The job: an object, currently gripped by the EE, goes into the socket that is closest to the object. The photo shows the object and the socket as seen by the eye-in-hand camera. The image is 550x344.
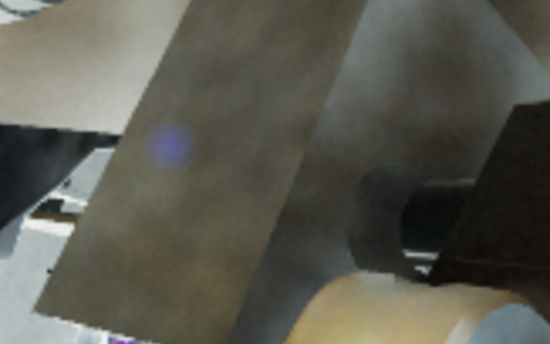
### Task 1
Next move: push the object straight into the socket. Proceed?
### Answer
Yes. It's lined up and straight, so guide it straight in.
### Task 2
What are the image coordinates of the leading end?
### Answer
(431, 227)
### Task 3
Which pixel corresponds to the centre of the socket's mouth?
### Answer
(395, 224)
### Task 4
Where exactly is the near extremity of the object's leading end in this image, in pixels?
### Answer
(397, 226)
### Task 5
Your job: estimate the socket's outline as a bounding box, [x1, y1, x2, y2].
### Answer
[346, 161, 437, 287]
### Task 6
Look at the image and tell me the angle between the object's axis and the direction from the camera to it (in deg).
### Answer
47
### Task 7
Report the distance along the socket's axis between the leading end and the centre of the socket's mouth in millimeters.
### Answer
5 mm
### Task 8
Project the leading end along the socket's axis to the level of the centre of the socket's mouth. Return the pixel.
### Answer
(403, 226)
